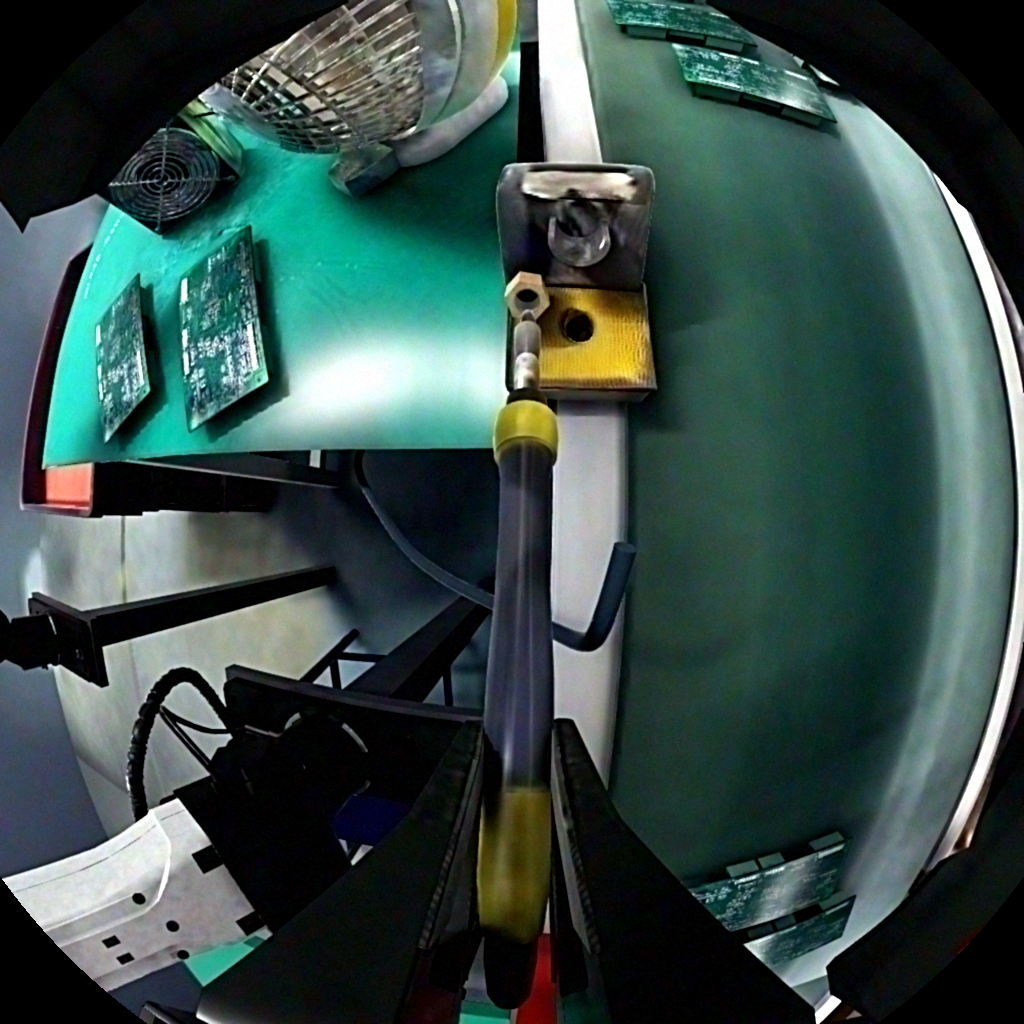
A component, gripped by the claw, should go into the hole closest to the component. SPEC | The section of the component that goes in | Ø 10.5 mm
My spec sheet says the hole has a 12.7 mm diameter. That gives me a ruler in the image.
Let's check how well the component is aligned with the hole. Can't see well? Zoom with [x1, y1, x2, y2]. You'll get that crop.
[470, 240, 580, 350]
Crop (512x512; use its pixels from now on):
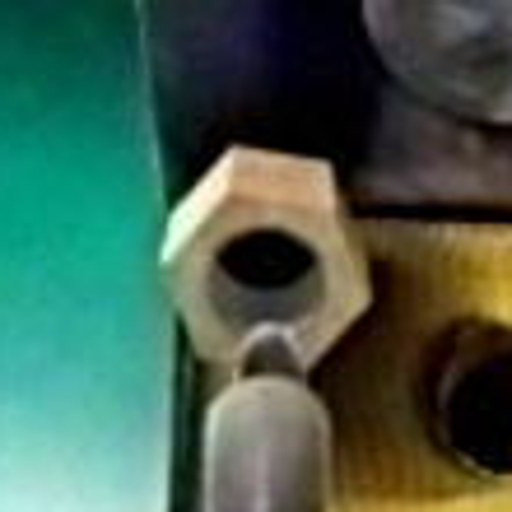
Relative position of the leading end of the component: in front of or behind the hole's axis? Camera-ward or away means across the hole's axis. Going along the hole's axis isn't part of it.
in front
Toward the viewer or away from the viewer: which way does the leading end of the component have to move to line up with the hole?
away
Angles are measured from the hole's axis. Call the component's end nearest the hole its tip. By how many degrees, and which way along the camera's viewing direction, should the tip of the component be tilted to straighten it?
14° away from the camera
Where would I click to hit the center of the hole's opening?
(266,284)
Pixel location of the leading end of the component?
(269,331)
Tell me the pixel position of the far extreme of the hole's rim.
(265,340)
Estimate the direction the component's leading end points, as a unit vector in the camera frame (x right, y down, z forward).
[0.03, -0.84, 0.54]
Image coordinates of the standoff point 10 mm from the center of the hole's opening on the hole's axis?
(265,310)
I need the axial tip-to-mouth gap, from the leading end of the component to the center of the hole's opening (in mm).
26.5 mm
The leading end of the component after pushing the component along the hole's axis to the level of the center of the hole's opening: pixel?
(270,261)
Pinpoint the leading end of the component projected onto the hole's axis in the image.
(264,357)
